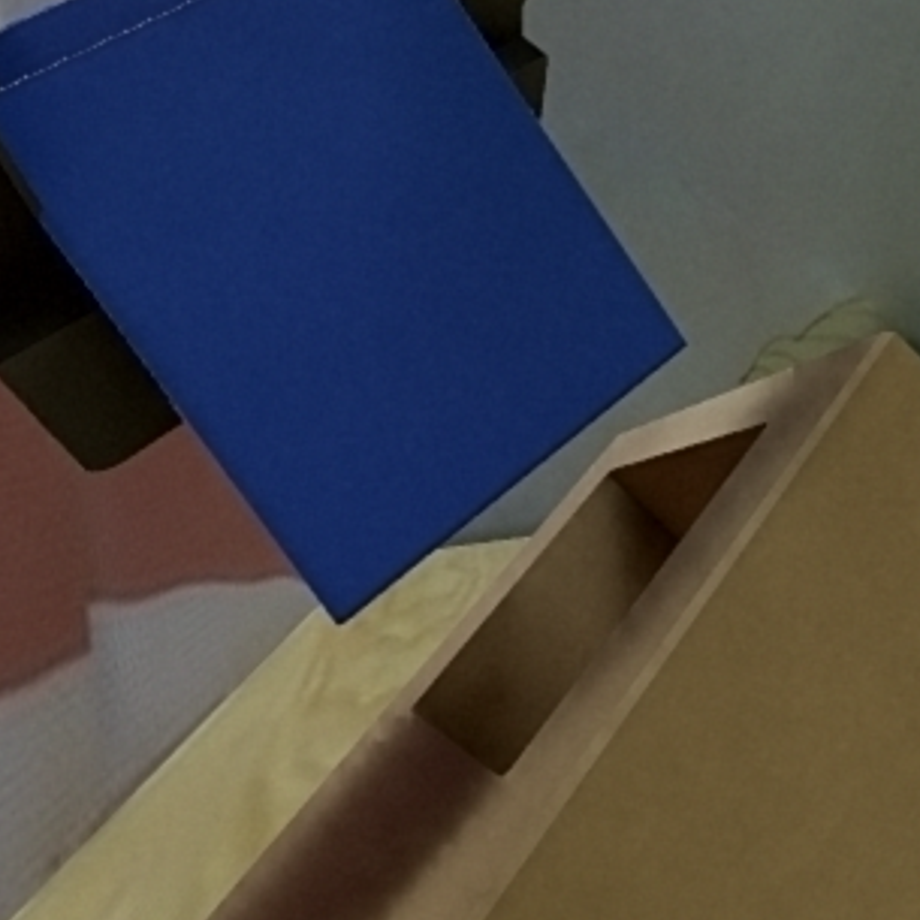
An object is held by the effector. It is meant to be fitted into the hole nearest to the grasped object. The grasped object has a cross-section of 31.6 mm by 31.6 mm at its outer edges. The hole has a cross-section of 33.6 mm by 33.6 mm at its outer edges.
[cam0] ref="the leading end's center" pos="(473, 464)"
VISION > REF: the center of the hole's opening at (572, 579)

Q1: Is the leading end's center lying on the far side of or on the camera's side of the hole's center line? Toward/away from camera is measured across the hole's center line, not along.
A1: camera's side

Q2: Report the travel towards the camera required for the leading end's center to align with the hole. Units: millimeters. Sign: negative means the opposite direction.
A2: -4

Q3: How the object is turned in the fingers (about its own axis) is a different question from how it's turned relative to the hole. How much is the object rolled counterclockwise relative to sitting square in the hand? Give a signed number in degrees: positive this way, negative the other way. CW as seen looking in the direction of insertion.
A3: -5

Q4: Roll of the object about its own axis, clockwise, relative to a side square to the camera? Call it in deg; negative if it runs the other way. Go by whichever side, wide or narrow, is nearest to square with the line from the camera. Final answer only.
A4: -11

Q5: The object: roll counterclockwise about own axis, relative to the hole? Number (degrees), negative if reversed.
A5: -6

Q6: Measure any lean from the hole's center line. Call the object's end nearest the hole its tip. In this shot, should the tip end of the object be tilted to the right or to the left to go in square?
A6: It should be tilted to the right.

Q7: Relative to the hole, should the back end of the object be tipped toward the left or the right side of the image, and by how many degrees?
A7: Toward the left side, 9 degrees

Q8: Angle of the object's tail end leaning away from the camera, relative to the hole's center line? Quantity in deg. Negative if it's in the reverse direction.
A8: -5
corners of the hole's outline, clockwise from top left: (610, 469), (770, 420), (503, 779), (409, 710)
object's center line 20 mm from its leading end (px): (338, 272)
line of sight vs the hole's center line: 75°
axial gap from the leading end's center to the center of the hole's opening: 14 mm
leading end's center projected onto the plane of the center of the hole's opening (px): (588, 580)
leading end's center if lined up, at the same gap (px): (462, 469)
